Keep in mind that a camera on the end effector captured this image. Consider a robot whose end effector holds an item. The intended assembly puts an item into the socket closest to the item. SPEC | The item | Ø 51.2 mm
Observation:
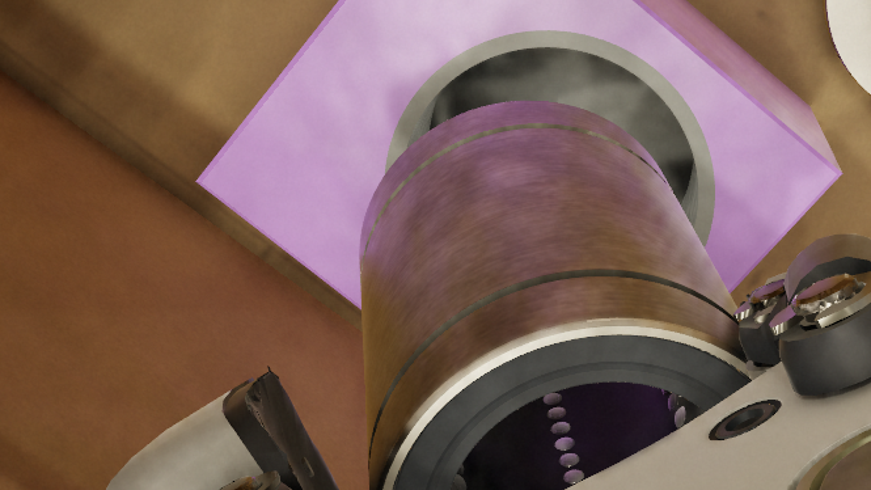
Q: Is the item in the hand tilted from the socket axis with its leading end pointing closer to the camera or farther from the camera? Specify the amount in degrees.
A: Closer, 4°
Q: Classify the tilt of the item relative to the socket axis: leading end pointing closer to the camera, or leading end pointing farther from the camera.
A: Closer
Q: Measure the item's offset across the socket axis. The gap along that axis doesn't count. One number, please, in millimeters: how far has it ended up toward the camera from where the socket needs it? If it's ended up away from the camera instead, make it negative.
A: -1 mm
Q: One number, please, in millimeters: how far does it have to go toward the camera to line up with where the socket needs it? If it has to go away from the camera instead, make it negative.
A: +1 mm
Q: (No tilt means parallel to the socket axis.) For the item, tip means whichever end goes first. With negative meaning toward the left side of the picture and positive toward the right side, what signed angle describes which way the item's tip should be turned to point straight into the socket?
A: +14°
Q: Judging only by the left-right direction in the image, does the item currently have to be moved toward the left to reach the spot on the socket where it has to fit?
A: No
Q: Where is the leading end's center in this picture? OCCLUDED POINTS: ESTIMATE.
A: (521, 249)
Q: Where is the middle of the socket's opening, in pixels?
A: (549, 194)
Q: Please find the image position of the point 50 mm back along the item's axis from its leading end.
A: (571, 421)
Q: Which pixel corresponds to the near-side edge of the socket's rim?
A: (588, 53)
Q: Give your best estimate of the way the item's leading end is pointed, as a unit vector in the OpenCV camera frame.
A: [-0.19, -0.40, 0.90]
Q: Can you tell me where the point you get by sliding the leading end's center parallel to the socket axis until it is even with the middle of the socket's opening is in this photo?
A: (537, 197)
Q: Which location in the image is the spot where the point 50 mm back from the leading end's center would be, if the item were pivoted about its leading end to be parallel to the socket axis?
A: (484, 377)
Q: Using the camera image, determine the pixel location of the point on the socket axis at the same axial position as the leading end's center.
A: (535, 246)
